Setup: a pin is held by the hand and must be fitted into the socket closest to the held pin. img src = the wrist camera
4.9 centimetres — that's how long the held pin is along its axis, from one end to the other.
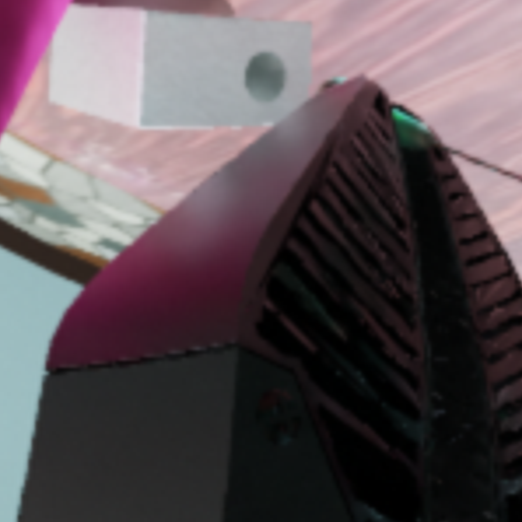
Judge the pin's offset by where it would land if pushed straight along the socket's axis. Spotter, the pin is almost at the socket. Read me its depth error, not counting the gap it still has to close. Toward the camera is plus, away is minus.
+5 mm
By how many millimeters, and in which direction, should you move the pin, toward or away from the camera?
5 mm away from the camera
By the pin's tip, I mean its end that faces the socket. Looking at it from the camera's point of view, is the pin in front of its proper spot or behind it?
front
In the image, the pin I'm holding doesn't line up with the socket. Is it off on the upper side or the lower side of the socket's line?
lower
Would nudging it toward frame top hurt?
No
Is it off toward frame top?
No
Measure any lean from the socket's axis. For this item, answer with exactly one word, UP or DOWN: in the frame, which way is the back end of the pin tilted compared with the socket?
DOWN
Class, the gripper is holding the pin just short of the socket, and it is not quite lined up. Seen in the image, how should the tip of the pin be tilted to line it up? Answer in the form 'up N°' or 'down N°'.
down 11°
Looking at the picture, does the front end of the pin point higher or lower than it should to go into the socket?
higher
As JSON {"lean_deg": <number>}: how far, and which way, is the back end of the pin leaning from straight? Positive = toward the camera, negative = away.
{"lean_deg": 6}
